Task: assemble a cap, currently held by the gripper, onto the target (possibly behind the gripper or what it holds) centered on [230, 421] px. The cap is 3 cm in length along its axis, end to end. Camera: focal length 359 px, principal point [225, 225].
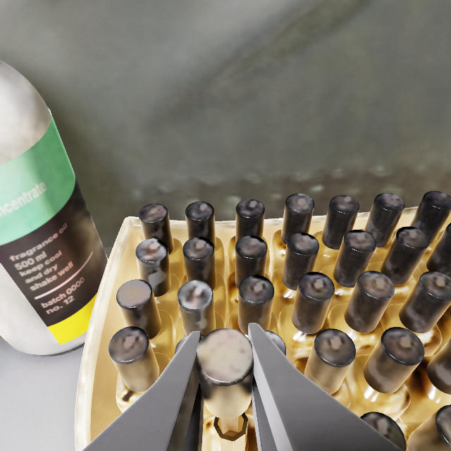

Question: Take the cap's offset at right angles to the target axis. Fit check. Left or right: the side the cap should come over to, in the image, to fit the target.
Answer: Right
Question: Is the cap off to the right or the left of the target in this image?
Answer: The left
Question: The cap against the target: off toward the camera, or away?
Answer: away
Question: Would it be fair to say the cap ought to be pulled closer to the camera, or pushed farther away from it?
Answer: pulled
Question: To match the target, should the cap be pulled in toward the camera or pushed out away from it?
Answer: Pulled in
